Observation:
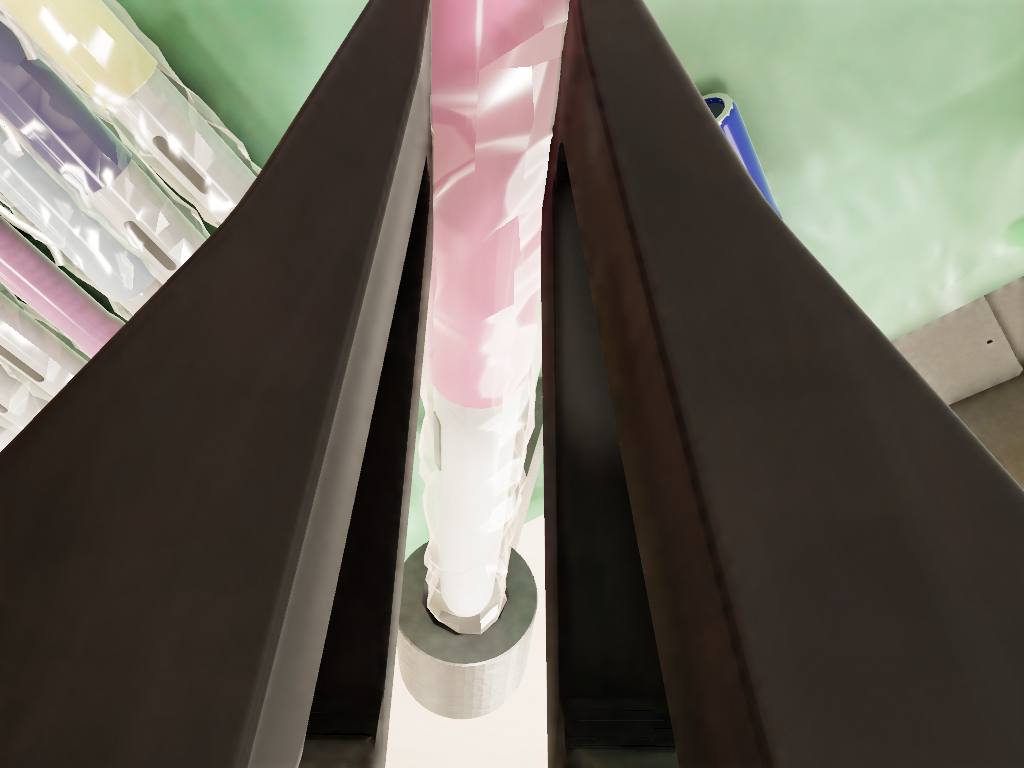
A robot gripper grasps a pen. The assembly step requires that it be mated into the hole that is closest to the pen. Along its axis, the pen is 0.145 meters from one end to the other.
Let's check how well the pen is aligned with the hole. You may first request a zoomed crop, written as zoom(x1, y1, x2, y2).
zoom(340, 400, 650, 710)
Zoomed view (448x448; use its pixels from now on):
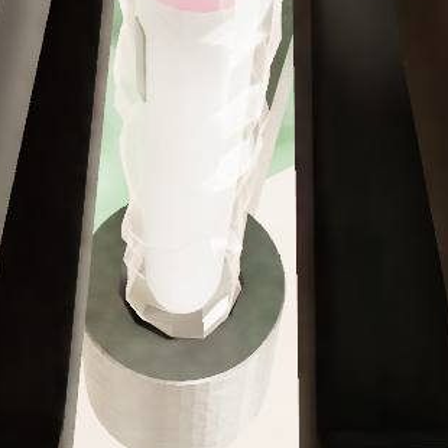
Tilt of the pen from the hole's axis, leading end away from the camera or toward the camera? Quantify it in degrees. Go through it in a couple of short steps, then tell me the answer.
If it were straight, the pen would be seen about 27° from end-on
It's seen about 21° from end-on
Its back end leans 27 - 21 = 6° toward the camera, so its leading end points away from the camera
So: away, 6 degrees
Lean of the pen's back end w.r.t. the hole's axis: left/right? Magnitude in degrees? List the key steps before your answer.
Leading end at [183, 286]
50 mm back along its center line: [192, 118]
If it were straight, that would be at [192, 82]
The difference has a component of 1.7 px right
At about 8.92 px/mm, that's 1.7 / 8.92 = 0.2 mm
Its back end leans asin(0.2 / 50) = 0° that way
So: 0 degrees
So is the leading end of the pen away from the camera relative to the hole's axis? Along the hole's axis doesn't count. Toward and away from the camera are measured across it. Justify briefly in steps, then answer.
Leading end at [183, 286], hole at [181, 279]
Gap along the axis ≈ 3.5 mm
Pushed straight in, it lands at [182, 297]
Its miss has a component of 17.4 px toward the camera
Scale that way ≈ 6.21 px/mm
Offset = 17.4 / 6.21 = 2.8 mm
So: no
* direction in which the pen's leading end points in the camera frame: [-0.07, 0.59, 0.80]
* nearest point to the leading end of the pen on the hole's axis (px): [181, 268]
